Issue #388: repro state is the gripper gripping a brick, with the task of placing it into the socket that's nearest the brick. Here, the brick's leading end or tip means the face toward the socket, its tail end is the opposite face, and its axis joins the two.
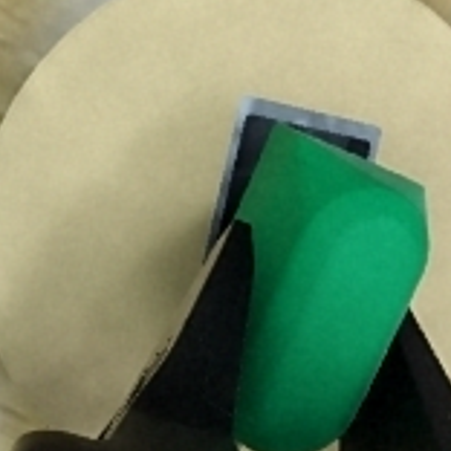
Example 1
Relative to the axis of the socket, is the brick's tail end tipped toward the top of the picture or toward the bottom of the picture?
down
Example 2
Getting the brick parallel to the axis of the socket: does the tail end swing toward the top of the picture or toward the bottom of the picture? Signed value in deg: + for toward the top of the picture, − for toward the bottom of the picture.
+2
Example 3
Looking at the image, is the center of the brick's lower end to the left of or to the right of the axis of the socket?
left
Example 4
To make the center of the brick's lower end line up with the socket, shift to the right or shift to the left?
right
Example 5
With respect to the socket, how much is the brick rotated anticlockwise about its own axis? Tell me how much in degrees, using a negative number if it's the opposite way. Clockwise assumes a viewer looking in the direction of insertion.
-10
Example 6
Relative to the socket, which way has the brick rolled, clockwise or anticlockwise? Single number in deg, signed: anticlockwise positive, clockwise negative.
-10
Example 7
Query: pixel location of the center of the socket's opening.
(280, 256)
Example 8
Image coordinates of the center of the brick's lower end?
(281, 271)
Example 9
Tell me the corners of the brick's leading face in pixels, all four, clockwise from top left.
(275, 121), (392, 170), (287, 401), (169, 368)
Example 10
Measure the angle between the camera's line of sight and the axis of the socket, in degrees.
23
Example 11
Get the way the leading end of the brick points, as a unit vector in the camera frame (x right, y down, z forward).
[-0.29, -0.09, 0.95]
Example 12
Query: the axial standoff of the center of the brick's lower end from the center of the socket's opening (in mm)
8.3
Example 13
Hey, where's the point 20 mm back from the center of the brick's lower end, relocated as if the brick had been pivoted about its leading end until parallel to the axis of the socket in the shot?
(308, 299)
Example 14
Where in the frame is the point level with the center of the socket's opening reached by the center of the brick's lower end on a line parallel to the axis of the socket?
(271, 261)
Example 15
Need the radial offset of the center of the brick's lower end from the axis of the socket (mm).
2.4
